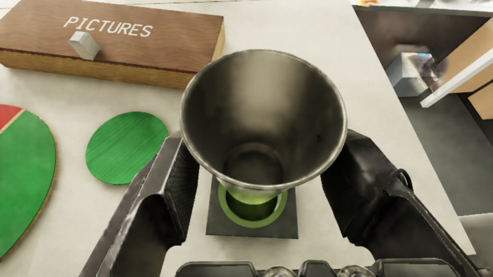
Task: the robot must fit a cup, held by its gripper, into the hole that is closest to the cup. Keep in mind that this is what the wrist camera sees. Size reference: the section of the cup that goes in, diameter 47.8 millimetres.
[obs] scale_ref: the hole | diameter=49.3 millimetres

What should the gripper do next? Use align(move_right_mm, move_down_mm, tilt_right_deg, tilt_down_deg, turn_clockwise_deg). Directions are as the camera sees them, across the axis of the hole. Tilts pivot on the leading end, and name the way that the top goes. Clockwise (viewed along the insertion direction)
align(1.4, 5.8, 0, 1, 0)
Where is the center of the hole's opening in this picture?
(252, 190)
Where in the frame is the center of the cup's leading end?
(253, 173)
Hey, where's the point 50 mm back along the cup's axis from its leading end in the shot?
(257, 143)
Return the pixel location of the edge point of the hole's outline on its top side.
(252, 162)
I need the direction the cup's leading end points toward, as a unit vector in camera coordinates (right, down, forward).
[-0.02, 0.45, 0.89]
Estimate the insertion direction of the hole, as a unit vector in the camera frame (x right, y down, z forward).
[-0.02, 0.44, 0.90]
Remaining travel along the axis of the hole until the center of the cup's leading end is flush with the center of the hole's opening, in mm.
Unclear from nearly end-on: about 19 to 38 mm. A side view would help.
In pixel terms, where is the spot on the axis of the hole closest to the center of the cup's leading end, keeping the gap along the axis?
(255, 180)
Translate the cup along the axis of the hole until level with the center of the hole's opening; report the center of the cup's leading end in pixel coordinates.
(251, 183)
